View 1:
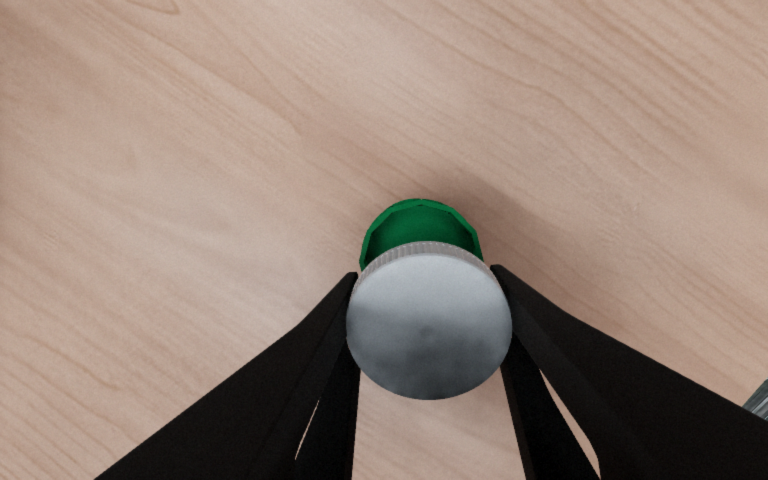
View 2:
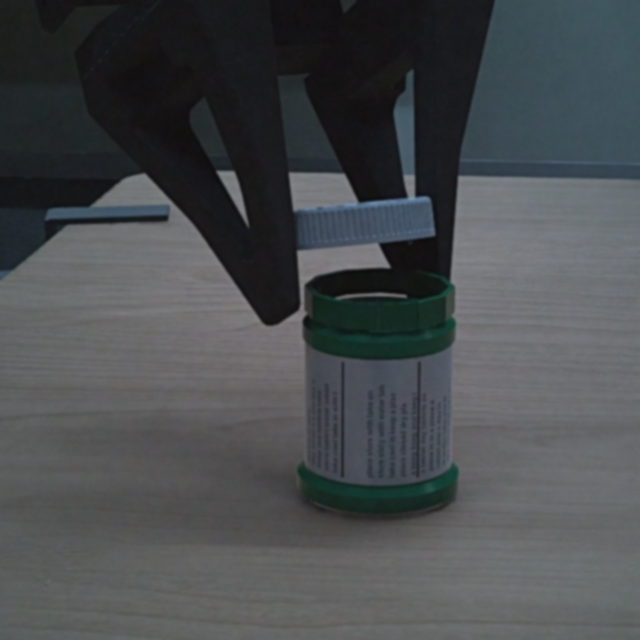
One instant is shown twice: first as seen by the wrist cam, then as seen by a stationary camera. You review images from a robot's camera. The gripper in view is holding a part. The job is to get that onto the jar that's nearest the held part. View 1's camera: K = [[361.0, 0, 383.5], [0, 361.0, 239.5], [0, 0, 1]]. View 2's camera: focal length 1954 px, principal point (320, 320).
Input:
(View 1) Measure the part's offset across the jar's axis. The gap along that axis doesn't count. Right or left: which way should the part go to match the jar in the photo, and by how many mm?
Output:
Left, 1 mm
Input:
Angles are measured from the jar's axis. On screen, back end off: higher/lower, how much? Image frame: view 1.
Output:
Lower, 13°
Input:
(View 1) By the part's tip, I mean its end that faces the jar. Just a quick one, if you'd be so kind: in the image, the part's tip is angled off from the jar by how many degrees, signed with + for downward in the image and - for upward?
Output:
-13°
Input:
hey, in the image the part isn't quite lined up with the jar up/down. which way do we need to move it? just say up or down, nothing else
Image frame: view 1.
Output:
up
